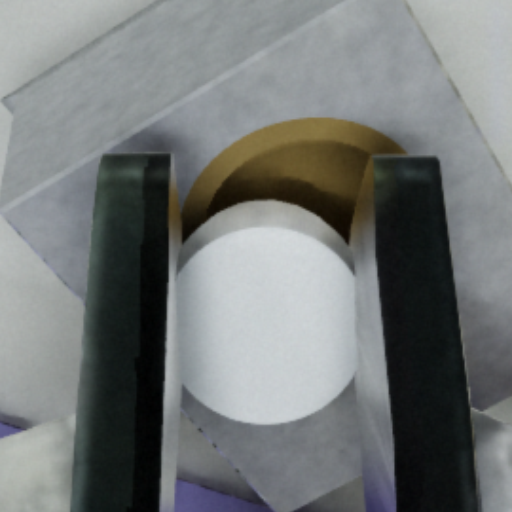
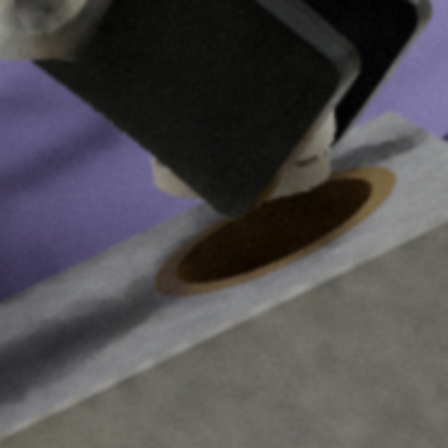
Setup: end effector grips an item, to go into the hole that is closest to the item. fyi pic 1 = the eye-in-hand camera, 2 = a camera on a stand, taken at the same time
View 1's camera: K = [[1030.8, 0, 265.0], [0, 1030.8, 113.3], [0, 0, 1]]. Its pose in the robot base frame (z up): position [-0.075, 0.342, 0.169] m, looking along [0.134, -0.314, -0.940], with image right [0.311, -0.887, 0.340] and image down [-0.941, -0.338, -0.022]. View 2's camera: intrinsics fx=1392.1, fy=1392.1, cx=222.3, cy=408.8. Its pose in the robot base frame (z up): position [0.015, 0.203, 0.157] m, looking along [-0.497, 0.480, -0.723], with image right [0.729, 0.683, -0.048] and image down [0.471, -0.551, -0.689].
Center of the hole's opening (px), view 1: [306, 230]
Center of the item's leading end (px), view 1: [265, 287]
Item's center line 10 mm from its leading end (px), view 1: [265, 316]
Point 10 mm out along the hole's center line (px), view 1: [321, 281]
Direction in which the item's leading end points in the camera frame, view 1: [-0.01, -0.13, 0.99]
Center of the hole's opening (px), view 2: [272, 229]
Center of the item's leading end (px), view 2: [241, 176]
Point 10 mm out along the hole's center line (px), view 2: [236, 150]
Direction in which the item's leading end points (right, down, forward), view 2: [0.05, 0.91, 0.42]
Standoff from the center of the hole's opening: 5.5 mm
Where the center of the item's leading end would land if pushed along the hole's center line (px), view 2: [260, 217]
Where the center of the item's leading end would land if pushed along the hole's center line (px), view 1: [259, 259]
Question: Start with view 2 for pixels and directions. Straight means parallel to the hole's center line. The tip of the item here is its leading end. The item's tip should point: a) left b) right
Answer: b
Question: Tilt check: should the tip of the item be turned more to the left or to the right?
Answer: right
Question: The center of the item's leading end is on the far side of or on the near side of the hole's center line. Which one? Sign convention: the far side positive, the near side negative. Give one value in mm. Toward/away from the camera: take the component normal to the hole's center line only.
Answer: 6.7
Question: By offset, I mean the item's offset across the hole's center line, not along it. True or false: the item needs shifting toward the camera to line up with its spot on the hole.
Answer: True
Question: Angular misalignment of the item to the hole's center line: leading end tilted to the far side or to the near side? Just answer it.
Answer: Far side
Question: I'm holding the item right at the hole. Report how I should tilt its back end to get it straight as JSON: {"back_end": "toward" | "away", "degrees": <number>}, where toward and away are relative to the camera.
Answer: {"back_end": "away", "degrees": 3.4}
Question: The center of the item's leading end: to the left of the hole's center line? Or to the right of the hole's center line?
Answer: Left
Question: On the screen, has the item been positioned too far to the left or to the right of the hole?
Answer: It has been positioned too far to the left.
